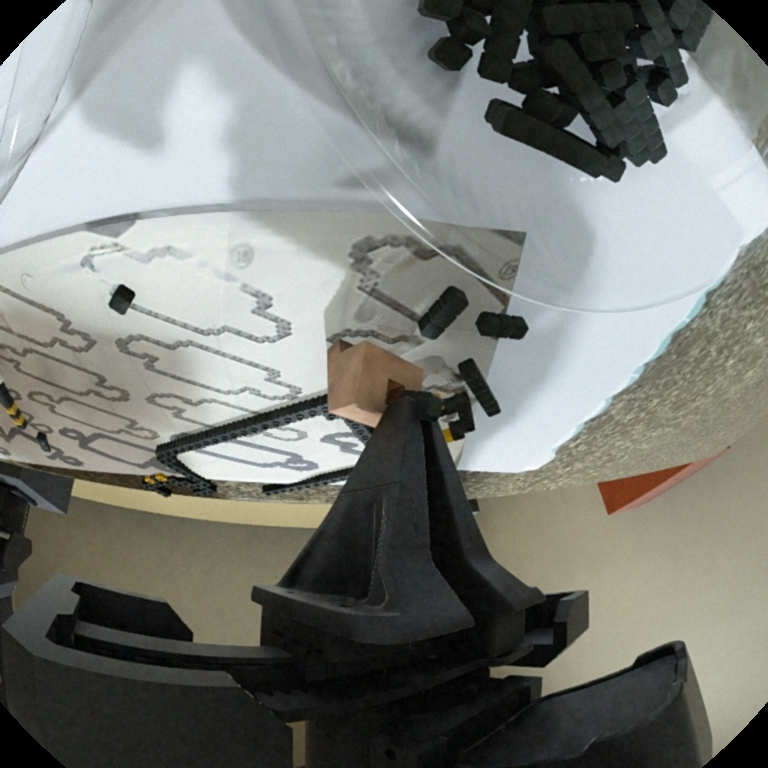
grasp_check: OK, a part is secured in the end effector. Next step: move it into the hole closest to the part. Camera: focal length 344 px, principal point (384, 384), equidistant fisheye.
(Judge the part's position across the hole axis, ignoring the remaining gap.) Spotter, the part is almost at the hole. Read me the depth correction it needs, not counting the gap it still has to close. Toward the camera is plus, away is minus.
+1 mm
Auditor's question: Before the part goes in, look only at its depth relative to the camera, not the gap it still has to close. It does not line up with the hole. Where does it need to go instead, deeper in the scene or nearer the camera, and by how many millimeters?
Nearer the camera, 1 mm
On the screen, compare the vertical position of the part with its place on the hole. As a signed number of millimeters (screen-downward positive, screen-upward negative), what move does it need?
-4 mm
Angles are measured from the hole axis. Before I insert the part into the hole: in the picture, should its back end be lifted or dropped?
Lifted
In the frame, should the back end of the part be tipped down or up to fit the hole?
up
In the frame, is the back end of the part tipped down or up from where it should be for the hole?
down
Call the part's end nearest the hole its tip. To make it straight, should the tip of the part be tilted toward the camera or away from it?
The tip should be tilted 5° toward the camera.
